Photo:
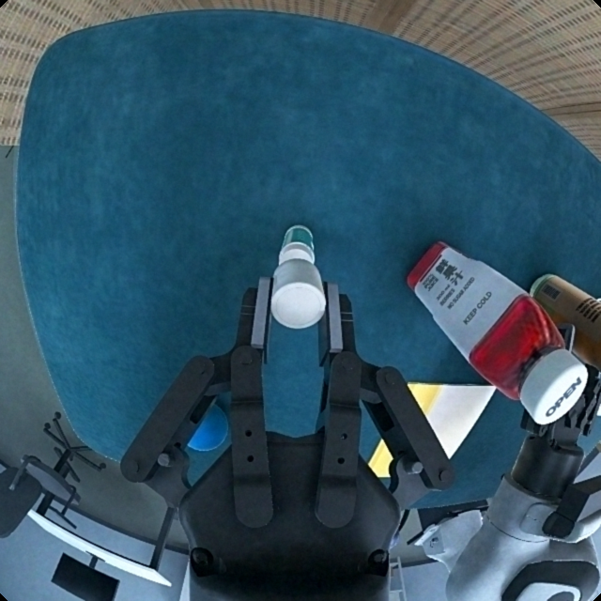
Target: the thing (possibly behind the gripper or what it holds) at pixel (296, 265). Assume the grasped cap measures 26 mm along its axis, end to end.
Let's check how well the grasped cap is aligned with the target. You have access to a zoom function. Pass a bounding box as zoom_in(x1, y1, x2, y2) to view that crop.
zoom_in(230, 230, 330, 330)
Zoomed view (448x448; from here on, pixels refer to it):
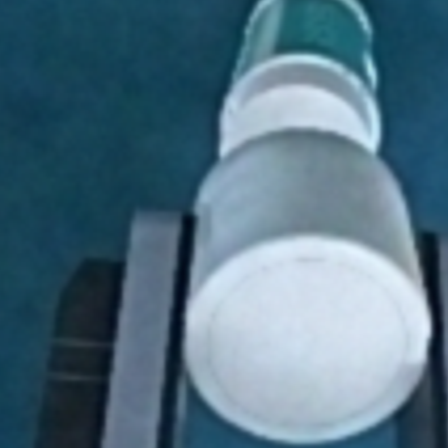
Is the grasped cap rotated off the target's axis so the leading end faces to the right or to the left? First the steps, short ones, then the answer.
Leading end at (299, 224)
20 mm back along its center line: (305, 315)
If it were straight, that would be at (293, 291)
The difference has a component of 14.5 px to the right
At about 9.67 px/mm, that's 14.5 / 9.67 = 1.5 mm
Its back end leans asin(1.5 / 20) = 4° that way, so its leading end points to the left
Answer: left
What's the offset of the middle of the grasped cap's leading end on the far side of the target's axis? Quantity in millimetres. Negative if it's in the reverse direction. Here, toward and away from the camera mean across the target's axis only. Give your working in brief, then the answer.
Leading end at (299, 224), target at (297, 159)
Gap along the axis ≈ 34.4 mm
Pushed straight on, it lands at (307, 141)
Its miss has a component of 19.3 px nearer to the camera
Scale that way ≈ 6.71 px/mm
Offset = 19.3 / 6.71 = 2.9 mm
Answer: -2.9
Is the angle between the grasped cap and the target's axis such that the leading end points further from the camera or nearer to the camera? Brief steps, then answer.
Leading end at (299, 224)
20 mm back along its center line: (305, 315)
If it were straight, that would be at (293, 291)
The difference has a component of 23.6 px further from the camera
At about 8.86 px/mm, that's 23.6 / 8.86 = 2.7 mm
Its back end leans asin(2.7 / 20) = 8° that way, so its leading end points nearer to the camera
Answer: nearer
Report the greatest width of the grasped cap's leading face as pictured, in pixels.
214 px
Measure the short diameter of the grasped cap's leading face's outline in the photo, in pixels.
188 px
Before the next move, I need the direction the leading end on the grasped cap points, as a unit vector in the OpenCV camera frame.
[-0.04, -0.53, 0.84]
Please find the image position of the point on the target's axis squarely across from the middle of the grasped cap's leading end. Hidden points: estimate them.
(287, 246)
